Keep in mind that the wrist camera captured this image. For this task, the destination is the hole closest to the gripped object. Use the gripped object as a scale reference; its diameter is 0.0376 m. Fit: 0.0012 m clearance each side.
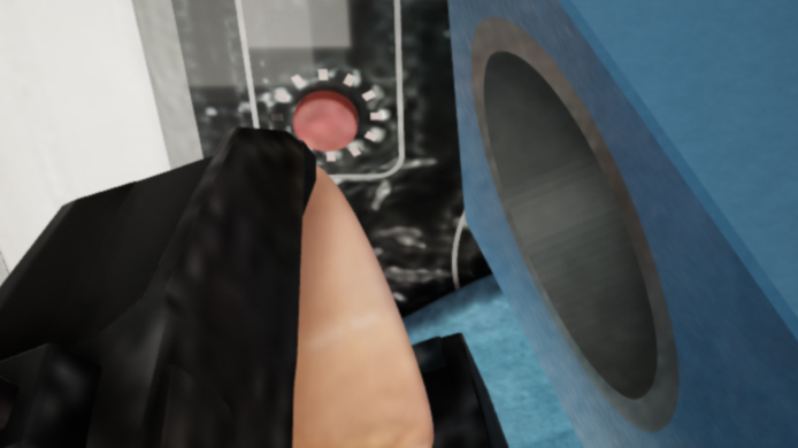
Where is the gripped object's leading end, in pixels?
(375, 304)
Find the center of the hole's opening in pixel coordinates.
(559, 225)
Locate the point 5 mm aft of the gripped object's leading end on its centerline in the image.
(336, 320)
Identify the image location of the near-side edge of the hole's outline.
(617, 202)
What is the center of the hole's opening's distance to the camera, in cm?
10.1 cm
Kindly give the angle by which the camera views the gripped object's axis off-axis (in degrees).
81°
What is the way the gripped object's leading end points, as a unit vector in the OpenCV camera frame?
[0.90, -0.36, 0.23]
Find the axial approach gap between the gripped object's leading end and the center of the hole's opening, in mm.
21 mm
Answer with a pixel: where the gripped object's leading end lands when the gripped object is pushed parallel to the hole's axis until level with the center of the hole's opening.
(534, 239)
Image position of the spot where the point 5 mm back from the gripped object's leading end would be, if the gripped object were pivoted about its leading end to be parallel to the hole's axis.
(336, 320)
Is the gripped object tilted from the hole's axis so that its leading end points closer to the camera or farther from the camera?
farther
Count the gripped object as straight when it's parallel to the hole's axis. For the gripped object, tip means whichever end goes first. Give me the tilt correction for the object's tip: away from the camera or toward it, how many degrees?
Toward the camera, 6°
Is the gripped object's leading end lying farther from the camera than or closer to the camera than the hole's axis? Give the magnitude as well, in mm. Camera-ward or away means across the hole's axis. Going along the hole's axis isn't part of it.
farther, 13 mm
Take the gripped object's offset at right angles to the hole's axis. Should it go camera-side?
Yes.
